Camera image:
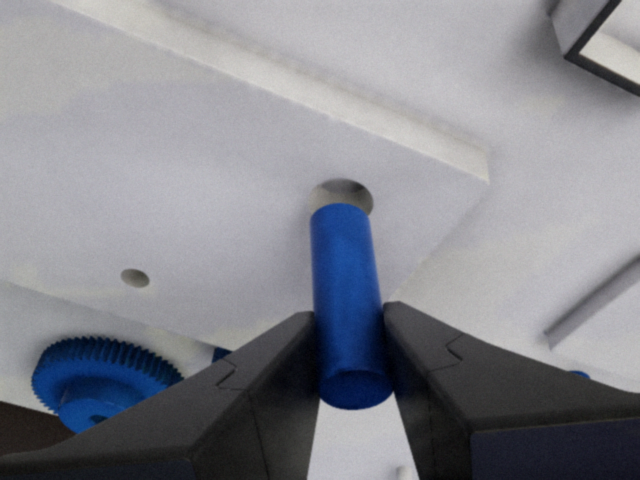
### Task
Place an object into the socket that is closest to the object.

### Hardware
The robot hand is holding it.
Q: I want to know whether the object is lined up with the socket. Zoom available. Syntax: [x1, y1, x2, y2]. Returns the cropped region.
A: [200, 130, 530, 460]
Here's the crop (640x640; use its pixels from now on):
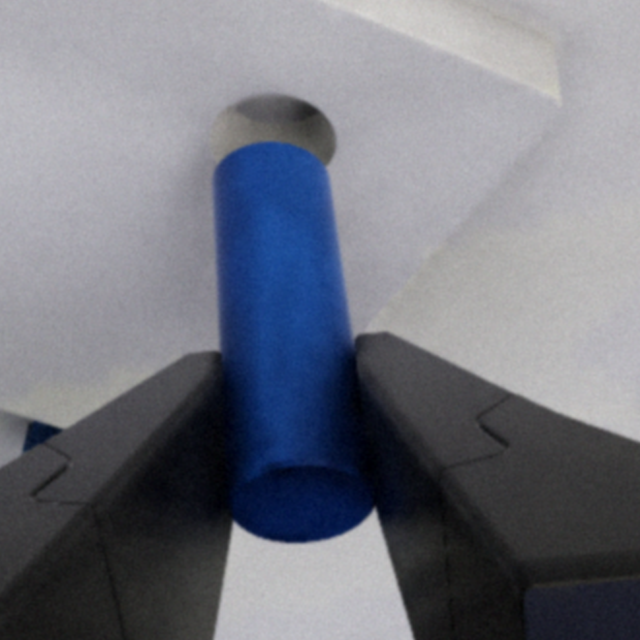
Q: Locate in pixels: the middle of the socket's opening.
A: (272, 143)
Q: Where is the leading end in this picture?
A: (270, 182)
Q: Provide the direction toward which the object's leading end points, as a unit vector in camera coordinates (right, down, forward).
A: [-0.04, -0.70, 0.71]
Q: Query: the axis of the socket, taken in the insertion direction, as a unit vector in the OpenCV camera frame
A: [0.07, -0.71, 0.70]
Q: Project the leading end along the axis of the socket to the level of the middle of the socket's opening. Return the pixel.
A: (274, 132)
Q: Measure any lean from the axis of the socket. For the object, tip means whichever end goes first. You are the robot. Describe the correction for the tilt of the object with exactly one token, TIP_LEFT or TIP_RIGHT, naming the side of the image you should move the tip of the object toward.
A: TIP_RIGHT
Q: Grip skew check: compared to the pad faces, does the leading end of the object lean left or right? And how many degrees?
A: Left, 1 degree
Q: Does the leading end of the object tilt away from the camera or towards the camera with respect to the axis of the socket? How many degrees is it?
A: Away, 1 degree
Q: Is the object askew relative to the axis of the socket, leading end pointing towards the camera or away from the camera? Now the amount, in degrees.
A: Away, 1 degree
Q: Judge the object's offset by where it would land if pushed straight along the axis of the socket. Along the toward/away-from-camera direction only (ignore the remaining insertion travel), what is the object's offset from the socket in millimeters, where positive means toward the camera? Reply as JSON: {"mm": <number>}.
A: {"mm": 1.9}
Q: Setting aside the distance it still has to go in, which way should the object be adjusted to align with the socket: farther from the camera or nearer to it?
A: Farther
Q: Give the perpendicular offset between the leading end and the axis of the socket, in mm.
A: 1.9 mm
